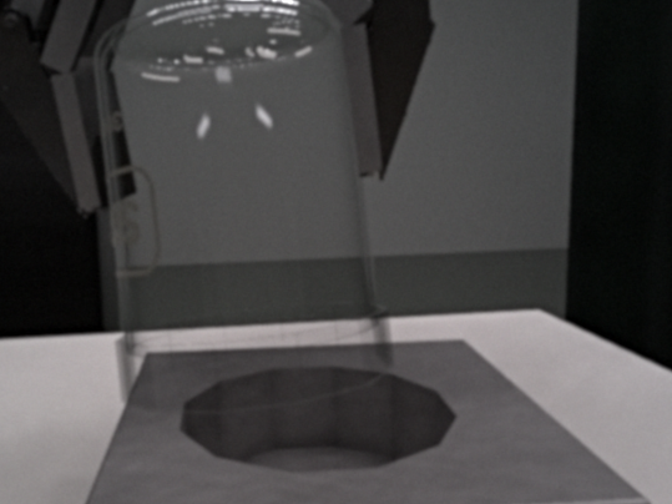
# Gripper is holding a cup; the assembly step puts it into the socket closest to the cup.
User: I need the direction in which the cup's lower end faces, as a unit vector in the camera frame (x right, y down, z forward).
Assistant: [0.11, 0.99, 0.01]

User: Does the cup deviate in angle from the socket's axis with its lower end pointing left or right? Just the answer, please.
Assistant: Right

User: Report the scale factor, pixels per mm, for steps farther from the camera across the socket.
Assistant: 1.3

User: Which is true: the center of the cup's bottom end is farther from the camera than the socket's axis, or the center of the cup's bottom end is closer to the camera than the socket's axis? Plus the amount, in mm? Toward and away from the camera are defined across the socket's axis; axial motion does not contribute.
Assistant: Farther, 3.2 mm

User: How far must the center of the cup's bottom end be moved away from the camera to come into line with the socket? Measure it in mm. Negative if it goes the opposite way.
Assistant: -3.2

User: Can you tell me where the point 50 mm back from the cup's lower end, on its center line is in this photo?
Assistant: (240, 203)

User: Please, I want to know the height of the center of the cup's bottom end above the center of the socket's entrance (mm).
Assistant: 8.4 mm

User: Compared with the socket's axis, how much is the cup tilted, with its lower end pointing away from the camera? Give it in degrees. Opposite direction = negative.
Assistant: -8

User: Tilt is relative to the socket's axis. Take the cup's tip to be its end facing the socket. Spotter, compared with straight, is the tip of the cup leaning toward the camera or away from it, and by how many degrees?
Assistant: Toward the camera, 8°

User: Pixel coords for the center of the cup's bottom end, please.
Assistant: (259, 378)

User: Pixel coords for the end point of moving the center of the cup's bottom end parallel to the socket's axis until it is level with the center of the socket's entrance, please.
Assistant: (259, 406)

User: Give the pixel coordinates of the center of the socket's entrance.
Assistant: (316, 409)
